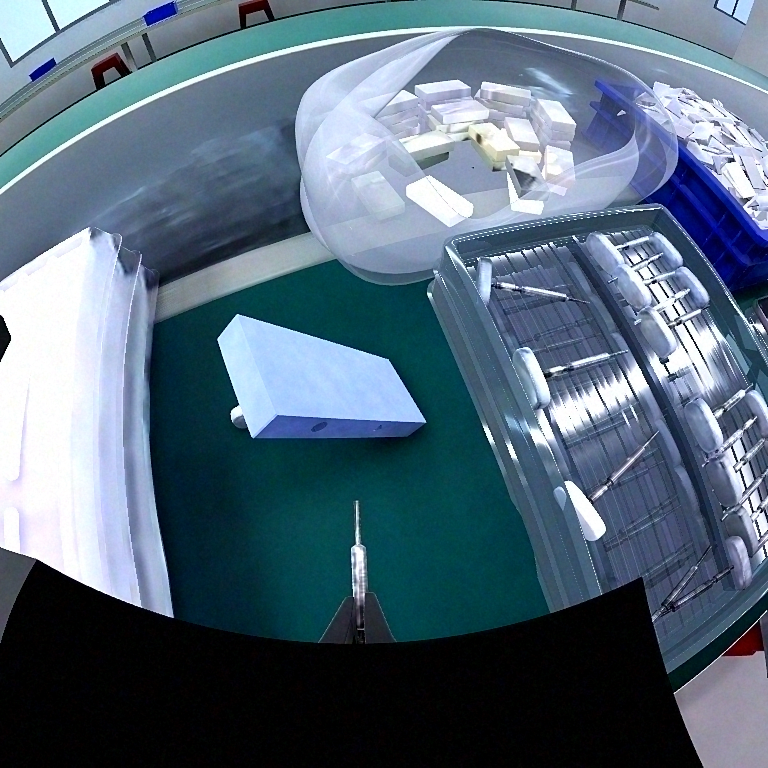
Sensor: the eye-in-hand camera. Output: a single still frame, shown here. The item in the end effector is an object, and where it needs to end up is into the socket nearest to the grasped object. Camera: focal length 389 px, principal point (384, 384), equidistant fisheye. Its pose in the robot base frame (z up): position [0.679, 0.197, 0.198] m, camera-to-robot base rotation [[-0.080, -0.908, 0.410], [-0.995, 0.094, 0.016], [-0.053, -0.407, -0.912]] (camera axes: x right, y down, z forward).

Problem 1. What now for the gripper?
Swing the object's back end 25° to the right, pivoting on its leading end. Then guide it straight in.

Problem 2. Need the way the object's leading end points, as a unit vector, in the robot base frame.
[1.00, -0.02, -0.05]

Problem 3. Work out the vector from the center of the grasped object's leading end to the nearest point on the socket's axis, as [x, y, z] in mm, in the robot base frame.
[-0.1, 0.2, 0.2]

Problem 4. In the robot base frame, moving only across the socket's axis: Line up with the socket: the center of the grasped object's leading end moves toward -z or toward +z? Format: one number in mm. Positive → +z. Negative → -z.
0.2

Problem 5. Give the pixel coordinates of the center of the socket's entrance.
(319, 426)

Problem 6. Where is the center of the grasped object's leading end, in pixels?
(356, 500)

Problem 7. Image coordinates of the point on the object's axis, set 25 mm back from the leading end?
(359, 562)

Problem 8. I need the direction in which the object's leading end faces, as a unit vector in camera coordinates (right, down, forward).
[-0.06, -0.89, 0.46]

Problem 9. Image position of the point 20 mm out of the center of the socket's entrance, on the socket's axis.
(339, 468)

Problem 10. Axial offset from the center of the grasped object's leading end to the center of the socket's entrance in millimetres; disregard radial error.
34.8 mm

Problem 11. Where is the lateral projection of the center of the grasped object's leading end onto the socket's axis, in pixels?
(356, 500)

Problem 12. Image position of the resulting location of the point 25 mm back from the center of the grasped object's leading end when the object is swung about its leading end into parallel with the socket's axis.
(386, 555)

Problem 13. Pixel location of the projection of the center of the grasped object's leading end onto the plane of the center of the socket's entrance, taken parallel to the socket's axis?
(319, 426)

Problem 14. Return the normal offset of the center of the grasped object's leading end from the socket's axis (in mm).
0.2
